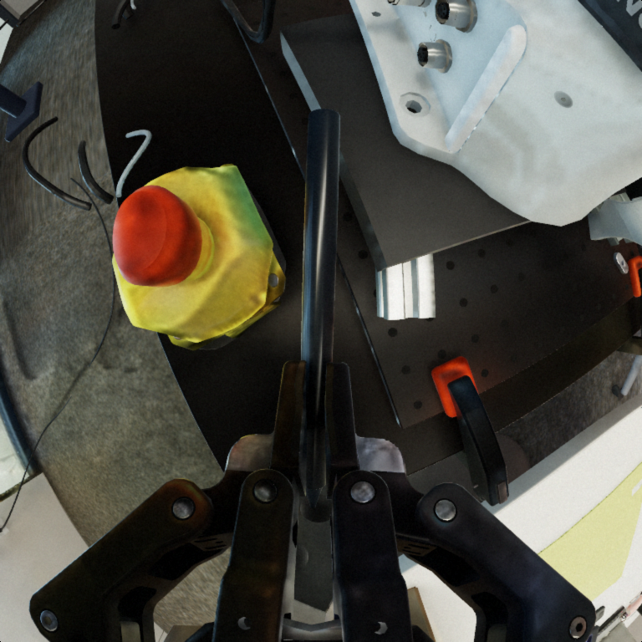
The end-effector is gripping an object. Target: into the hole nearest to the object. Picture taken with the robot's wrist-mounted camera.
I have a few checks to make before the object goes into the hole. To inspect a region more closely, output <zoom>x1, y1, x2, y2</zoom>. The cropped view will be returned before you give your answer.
<zoom>250, 430, 360, 540</zoom>
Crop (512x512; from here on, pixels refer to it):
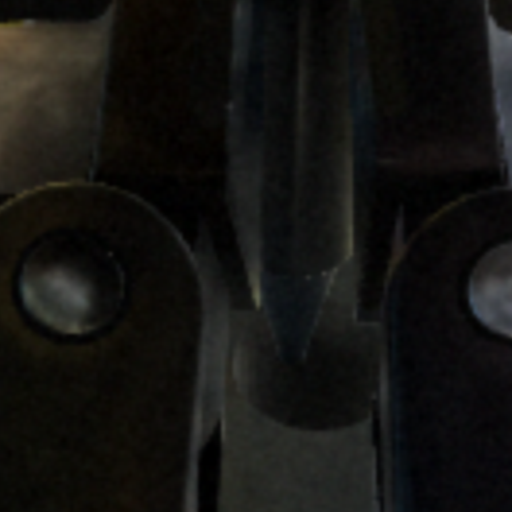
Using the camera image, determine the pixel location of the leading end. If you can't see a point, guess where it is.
(291, 358)
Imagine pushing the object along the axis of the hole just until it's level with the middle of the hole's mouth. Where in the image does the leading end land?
(291, 377)
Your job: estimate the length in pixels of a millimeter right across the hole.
11.1
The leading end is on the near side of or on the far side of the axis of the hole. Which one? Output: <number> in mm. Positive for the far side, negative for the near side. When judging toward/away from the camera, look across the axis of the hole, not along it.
-1.8
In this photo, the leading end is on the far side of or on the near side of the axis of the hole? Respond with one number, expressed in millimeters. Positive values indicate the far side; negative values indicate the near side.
-1.8
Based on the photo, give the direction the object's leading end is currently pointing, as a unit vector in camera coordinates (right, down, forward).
[-0.03, 0.98, 0.20]
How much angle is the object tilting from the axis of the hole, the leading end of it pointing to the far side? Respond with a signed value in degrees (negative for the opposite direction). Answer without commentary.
-10
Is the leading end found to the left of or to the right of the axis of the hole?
left
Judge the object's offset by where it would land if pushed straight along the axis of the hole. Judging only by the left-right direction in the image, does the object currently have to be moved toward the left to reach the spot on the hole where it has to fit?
No
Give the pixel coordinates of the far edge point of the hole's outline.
(318, 298)
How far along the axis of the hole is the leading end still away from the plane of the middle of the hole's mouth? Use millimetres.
3.1 mm
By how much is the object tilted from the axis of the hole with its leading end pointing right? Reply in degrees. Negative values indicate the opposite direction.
0
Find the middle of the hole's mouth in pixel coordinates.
(317, 362)
